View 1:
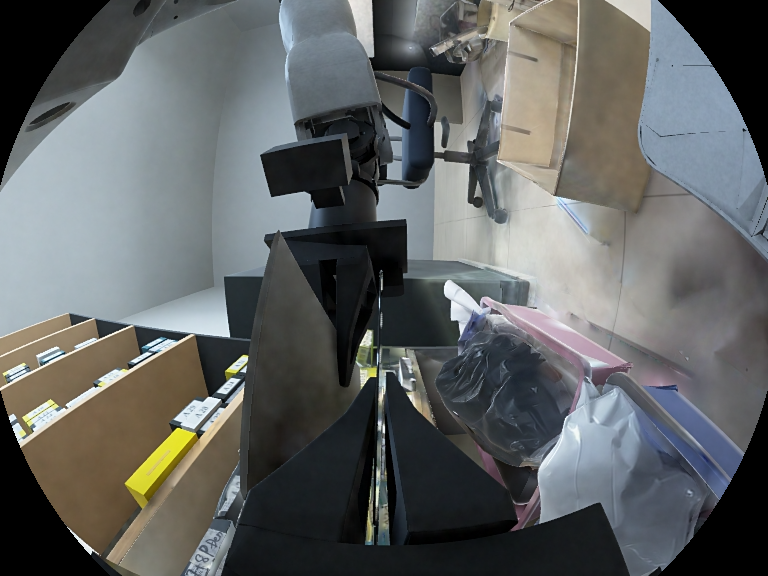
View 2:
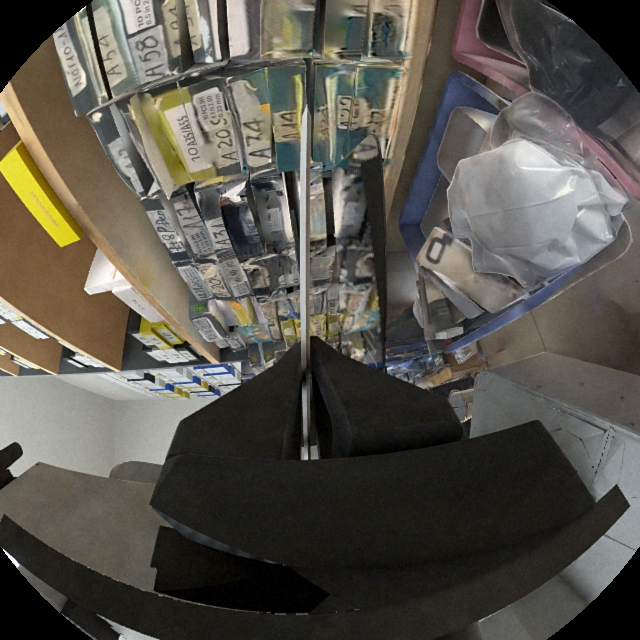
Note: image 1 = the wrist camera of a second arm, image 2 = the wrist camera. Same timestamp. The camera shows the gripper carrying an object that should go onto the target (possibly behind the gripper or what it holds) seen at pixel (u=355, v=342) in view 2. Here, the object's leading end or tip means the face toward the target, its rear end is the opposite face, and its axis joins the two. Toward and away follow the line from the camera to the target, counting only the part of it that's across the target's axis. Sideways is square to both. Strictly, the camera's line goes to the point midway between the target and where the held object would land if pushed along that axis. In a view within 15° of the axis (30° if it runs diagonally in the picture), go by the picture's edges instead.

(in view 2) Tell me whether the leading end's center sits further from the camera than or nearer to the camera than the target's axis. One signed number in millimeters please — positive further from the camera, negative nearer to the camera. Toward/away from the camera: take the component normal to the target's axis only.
-7.4
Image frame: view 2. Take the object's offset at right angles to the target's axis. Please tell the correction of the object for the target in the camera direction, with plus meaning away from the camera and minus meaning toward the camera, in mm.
+7.4 mm
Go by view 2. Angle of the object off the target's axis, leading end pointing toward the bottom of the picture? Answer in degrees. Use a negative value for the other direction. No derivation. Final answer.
+6
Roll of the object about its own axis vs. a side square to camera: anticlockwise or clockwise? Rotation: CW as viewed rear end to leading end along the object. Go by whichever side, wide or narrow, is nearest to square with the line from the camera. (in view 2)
clockwise
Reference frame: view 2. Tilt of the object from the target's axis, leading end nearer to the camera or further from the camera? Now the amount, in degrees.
0°
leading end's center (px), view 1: (336, 397)
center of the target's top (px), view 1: (379, 415)
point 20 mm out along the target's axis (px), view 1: (345, 413)
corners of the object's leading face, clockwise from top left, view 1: (281, 231), (360, 368), (362, 459), (248, 496)
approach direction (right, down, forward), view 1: [1.00, 0.02, 0.00]
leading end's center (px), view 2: (307, 360)
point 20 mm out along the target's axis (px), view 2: (317, 347)
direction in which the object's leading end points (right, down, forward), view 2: [1.00, -0.01, 0.07]
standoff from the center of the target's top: 25.7 mm
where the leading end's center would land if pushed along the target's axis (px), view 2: (360, 353)
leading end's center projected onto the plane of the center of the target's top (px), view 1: (379, 399)
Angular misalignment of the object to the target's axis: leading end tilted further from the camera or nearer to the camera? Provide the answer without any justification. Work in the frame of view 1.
nearer
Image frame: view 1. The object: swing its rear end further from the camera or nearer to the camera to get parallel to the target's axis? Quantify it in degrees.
nearer, 5°
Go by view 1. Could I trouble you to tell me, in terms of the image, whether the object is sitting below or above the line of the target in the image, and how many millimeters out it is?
Above, 9.5 mm
